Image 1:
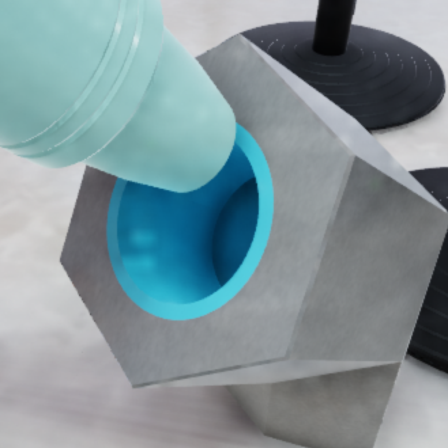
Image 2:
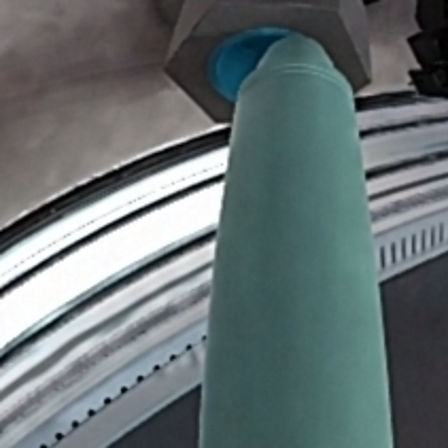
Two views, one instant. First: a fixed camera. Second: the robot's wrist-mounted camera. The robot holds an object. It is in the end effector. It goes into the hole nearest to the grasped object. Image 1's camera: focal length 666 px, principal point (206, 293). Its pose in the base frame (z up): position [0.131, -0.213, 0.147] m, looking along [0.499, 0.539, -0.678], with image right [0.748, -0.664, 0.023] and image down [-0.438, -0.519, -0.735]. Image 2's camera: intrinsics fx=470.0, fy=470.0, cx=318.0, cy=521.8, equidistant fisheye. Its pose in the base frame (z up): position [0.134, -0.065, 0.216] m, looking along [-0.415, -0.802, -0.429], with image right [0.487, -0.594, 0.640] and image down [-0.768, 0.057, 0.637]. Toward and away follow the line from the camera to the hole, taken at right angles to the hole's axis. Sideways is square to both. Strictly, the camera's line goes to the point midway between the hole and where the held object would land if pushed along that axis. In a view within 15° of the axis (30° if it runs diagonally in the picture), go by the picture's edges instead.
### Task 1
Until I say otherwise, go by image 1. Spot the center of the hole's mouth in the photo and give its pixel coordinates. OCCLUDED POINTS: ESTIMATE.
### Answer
(182, 215)
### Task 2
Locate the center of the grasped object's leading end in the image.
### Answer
(198, 147)
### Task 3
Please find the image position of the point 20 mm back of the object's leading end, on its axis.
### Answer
(116, 92)
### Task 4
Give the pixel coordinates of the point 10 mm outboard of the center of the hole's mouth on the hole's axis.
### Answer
(145, 204)
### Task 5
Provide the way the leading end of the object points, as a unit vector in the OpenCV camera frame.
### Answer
[0.60, 0.24, 0.77]
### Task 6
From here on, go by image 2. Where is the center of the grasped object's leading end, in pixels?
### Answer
(295, 57)
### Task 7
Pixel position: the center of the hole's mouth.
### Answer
(268, 71)
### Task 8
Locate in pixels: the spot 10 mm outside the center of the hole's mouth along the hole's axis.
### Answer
(266, 89)
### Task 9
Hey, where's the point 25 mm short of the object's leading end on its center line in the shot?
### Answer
(294, 98)
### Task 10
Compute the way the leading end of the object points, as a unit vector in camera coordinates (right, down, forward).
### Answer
[-0.02, -1.00, 0.08]
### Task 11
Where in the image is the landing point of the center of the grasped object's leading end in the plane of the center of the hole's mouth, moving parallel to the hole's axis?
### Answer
(296, 51)
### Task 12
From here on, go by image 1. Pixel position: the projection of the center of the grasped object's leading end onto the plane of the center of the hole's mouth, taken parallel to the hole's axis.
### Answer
(209, 152)
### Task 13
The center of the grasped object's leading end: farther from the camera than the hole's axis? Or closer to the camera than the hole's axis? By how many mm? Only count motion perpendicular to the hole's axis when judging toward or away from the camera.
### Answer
0.8 mm closer
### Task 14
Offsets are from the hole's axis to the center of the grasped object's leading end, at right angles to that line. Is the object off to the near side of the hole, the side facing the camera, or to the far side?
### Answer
near
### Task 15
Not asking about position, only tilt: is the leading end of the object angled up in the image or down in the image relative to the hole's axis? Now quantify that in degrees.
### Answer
7° down
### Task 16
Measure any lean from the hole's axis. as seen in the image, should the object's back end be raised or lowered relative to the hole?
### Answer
it should be lowered.
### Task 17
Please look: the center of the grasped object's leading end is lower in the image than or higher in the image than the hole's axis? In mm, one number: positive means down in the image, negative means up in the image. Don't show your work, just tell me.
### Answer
-12.0
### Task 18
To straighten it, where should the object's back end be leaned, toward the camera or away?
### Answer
It should be leaned toward the camera.
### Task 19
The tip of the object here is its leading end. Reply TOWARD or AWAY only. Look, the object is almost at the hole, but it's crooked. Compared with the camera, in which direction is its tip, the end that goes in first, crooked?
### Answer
TOWARD
